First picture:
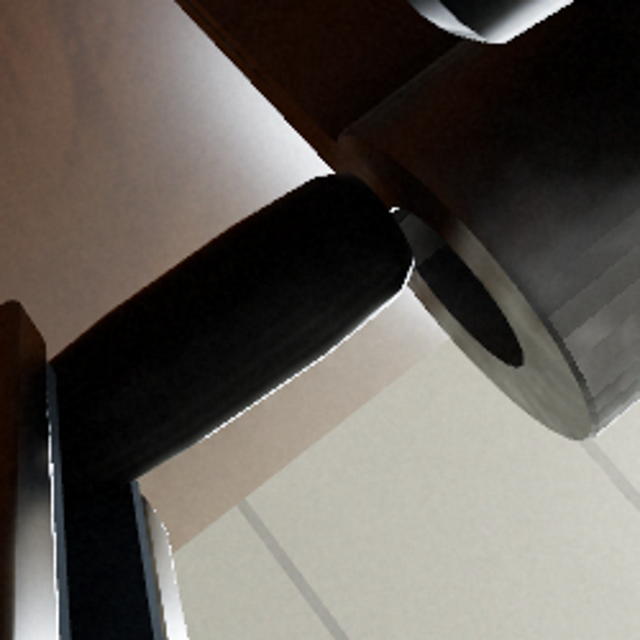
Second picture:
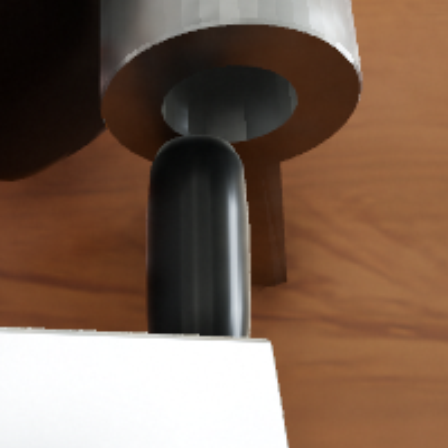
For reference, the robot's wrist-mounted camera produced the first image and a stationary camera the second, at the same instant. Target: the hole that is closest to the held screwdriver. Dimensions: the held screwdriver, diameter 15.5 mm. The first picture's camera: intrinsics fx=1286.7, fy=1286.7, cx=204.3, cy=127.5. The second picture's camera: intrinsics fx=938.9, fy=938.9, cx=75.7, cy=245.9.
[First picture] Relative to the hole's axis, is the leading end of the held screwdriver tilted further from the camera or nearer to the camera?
Further
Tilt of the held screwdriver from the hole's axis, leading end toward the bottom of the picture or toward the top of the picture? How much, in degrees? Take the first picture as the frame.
Down, 3 degrees
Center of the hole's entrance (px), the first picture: [454, 287]
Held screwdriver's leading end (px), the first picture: [388, 214]
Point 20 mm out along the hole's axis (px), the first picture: [299, 410]
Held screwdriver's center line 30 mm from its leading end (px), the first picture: [139, 386]
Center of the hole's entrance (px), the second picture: [228, 106]
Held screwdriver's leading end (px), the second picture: [196, 147]
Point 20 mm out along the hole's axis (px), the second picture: [237, 224]
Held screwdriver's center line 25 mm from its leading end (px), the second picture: [197, 294]
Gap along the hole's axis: 1 mm
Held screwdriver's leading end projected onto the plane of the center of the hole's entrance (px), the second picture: [195, 140]
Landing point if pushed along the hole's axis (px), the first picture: [397, 206]
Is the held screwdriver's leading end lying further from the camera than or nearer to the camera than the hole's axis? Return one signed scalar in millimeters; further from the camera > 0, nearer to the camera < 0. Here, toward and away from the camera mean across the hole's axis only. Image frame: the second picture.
9
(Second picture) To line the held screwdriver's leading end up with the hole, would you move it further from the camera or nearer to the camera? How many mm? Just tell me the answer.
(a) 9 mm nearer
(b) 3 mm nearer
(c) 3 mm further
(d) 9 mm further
a
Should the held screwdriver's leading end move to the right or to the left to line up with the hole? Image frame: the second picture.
Right
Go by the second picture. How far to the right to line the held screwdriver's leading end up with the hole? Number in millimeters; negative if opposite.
5
